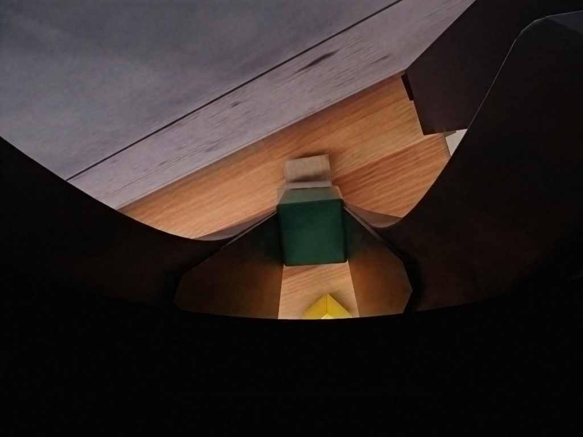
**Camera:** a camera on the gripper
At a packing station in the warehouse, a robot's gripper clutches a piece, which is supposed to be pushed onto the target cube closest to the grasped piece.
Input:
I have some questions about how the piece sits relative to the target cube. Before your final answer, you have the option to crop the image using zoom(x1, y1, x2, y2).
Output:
zoom(240, 140, 380, 280)
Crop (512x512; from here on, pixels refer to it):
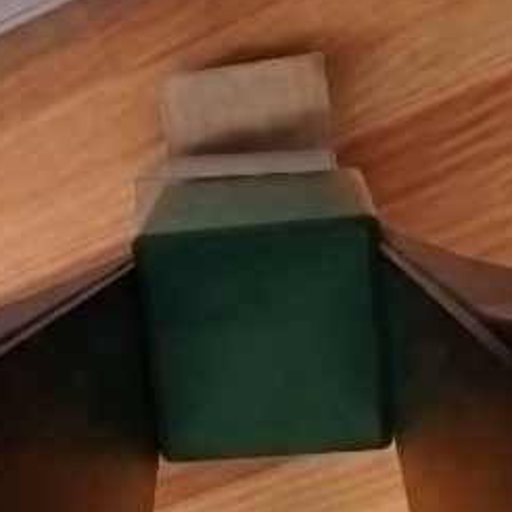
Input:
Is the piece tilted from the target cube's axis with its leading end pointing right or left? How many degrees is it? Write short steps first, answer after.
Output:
Leading end at [267, 274]
20 mm back along its center line: [265, 324]
If it were straight, that would be at [261, 311]
The difference has a component of 4.6 px right
At about 8.06 px/mm, that's 4.6 / 8.06 = 0.6 mm
Its rear end leans asin(0.6 / 20) = 2° that way, so its leading end points left
Answer: 2 degrees left
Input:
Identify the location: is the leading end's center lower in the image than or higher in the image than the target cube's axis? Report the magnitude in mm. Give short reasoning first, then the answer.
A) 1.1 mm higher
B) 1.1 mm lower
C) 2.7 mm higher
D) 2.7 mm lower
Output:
Leading end at [267, 274], target cube at [234, 275]
Gap along the axis ≈ 3.9 mm
Pushed straight on, it lands at [268, 268]
Its miss has a component of 7.3 px up in the image
Scale that way ≈ 6.58 px/mm
Offset = 7.3 / 6.58 = 1.1 mm
Answer: A
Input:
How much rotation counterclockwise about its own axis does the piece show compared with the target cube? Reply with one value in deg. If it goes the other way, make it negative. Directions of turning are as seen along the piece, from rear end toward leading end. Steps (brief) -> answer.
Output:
Across its leading end, its midline runs from [169, 282] to [367, 266]
Matched to the target cube, that would run from [168, 279] to [367, 270]
So it's rolled about 2° counterclockwise
Answer: 2
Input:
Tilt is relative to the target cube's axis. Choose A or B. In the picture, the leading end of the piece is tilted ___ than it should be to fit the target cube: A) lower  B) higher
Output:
B
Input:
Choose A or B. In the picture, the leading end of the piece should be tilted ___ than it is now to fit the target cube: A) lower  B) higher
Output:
A
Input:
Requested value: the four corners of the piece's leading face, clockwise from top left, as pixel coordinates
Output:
[156, 184], [361, 164], [373, 361], [181, 375]
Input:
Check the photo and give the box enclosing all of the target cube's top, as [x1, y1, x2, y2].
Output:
[131, 169, 335, 373]
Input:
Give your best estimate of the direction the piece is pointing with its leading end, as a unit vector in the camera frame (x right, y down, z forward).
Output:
[0.08, -0.32, 0.94]
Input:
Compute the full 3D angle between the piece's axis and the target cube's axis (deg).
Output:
5
